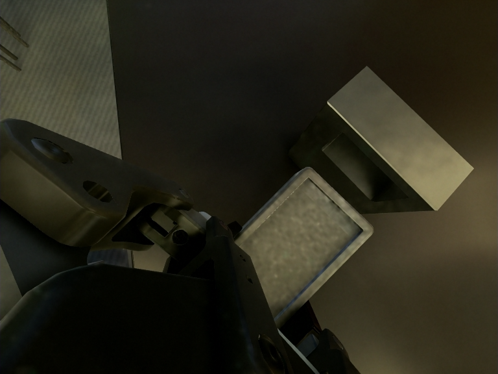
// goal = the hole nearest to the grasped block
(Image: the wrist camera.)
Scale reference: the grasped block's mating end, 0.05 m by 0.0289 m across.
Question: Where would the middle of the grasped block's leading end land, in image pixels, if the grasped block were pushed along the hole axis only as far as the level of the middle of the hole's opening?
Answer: (360,168)
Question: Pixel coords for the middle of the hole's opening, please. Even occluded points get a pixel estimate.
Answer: (359,170)
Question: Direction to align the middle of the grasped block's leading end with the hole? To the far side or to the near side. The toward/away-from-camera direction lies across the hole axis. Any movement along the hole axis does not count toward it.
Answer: Far side
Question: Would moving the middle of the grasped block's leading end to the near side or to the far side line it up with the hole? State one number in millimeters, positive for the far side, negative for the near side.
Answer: 2.9
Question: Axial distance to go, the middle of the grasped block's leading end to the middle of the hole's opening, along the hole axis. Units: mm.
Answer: 26.0 mm
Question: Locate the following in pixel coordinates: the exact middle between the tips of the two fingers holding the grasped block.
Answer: (257,269)
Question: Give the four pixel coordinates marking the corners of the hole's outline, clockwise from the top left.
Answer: (320,149), (342,130), (409,197), (372,202)
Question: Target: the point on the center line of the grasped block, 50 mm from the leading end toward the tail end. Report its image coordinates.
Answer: (273,255)
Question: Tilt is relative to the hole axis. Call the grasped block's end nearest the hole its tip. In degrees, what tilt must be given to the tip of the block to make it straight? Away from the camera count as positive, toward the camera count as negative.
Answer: +8.4°
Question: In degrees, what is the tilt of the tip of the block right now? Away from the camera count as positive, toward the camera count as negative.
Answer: -8.4°
